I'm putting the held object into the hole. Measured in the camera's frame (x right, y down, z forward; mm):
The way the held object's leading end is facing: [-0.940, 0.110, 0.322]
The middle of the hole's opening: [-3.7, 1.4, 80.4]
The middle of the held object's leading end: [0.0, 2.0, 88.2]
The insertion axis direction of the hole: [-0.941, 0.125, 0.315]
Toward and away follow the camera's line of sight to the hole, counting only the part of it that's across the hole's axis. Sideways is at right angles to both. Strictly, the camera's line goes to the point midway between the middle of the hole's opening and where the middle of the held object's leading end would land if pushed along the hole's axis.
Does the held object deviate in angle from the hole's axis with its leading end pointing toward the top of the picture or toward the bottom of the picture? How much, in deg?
0.8 deg up
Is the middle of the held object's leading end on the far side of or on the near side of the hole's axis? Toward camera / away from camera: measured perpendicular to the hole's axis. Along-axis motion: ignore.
far side
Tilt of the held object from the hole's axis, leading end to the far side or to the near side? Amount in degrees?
0.4 deg to the far side
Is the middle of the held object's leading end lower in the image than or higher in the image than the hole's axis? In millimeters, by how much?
0.9 mm lower
